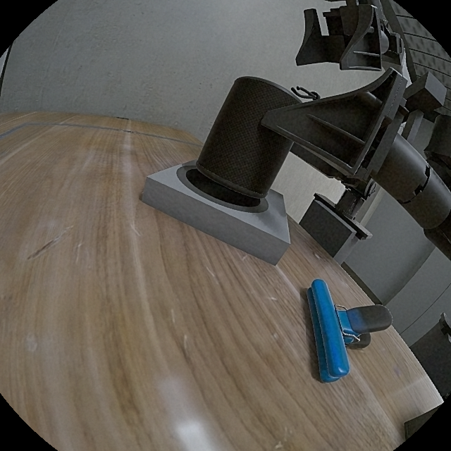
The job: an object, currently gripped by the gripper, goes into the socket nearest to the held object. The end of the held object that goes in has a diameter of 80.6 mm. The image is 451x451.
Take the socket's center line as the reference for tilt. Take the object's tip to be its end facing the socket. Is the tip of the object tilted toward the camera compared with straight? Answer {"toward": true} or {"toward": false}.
{"toward": true}
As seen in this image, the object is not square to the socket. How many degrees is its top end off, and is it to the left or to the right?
2.2 degrees, to the right
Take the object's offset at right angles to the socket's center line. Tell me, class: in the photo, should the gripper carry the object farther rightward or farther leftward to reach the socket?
It should carry it farther leftward.
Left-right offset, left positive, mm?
-4.2 mm
